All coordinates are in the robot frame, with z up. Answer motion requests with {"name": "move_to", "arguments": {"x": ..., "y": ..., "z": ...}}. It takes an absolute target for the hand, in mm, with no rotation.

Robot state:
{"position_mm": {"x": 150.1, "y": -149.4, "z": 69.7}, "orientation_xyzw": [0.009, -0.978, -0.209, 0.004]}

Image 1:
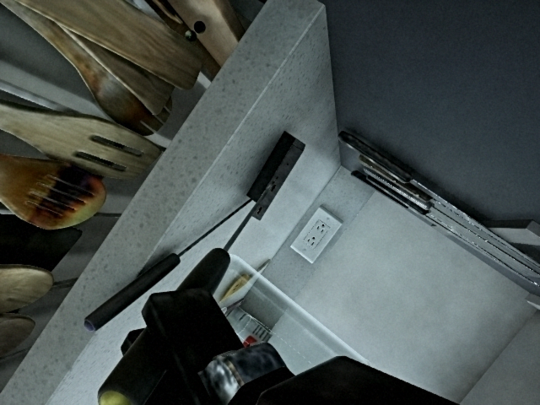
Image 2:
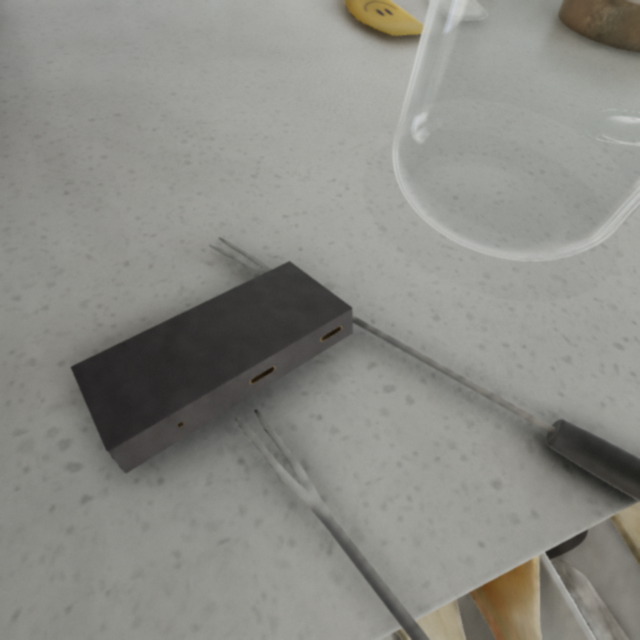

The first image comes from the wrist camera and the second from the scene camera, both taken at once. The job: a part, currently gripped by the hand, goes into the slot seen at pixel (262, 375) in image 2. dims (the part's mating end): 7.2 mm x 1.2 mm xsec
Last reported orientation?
[0.009, -0.978, -0.209, 0.004]
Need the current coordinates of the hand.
{"x": 150.1, "y": -149.4, "z": 69.7}
